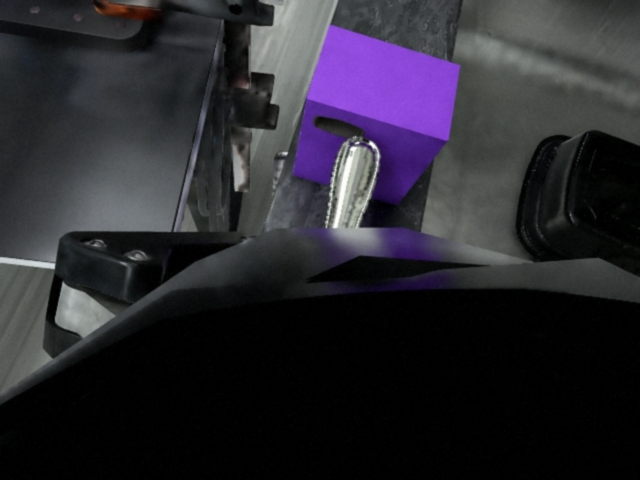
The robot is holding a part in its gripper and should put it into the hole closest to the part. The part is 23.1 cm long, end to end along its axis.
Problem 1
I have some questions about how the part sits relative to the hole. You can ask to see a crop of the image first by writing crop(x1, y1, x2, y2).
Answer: crop(270, 80, 440, 250)
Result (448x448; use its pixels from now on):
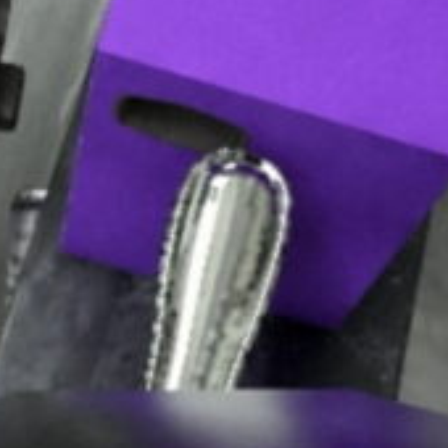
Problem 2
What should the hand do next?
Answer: Tilt the part's back end 8° towards the camera, pivoting on its leading end. Move the part 12.0 mm left and 1.2 mm towards the camera. Then guide it straight in.
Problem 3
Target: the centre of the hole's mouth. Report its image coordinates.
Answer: [181, 126]
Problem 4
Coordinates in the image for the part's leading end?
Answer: [246, 156]
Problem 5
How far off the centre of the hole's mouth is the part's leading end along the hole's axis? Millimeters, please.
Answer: 1.7 mm
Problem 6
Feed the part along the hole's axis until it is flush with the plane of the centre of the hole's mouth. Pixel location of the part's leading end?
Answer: [248, 147]
